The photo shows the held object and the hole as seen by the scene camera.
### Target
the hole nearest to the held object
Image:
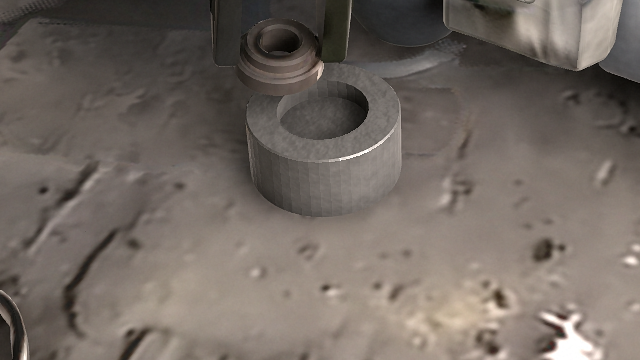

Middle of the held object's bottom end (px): (278, 66)
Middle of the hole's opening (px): (322, 109)
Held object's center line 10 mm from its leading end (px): (279, 39)
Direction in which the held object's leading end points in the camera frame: [-0.05, 0.68, 0.73]
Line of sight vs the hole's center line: 51°
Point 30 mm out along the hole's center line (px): (317, 21)
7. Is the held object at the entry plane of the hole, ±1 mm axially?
No
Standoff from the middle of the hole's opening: 0.0091 m
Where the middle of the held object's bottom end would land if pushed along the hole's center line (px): (281, 91)
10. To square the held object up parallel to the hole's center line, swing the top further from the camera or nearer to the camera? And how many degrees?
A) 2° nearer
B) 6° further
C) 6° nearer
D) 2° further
B
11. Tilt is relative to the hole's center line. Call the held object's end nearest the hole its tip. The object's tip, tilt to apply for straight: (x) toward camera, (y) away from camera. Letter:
x
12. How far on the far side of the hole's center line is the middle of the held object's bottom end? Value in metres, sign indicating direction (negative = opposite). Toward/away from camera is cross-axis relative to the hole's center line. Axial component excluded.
+0.0091
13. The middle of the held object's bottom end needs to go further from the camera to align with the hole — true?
No
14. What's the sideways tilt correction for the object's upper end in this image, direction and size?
Left, 5°
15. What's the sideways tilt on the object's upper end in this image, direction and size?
Right, 5°
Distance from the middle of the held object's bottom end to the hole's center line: 0.0146 m
